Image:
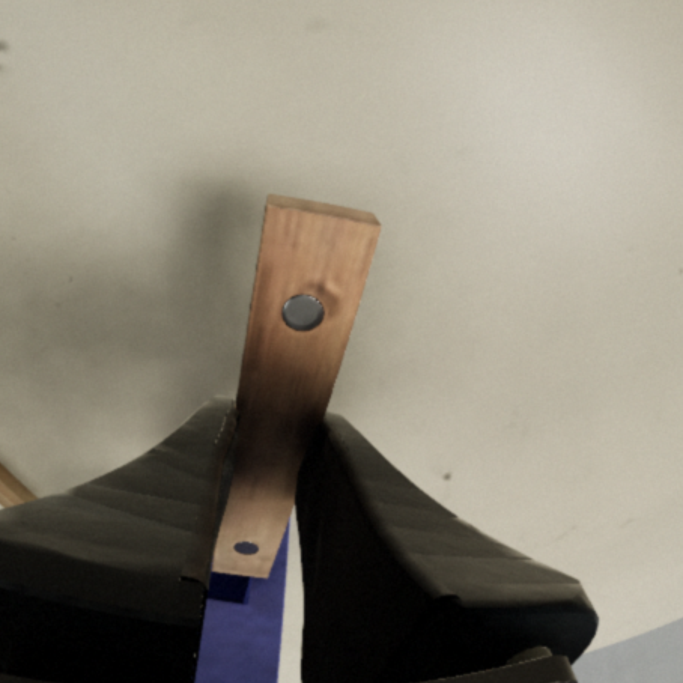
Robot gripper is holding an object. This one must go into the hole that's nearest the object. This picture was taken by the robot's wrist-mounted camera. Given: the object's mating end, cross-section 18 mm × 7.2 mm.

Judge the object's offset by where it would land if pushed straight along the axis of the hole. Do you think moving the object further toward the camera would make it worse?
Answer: No

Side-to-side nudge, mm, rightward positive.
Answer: -7.5 mm

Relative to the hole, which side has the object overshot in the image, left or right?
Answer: Right
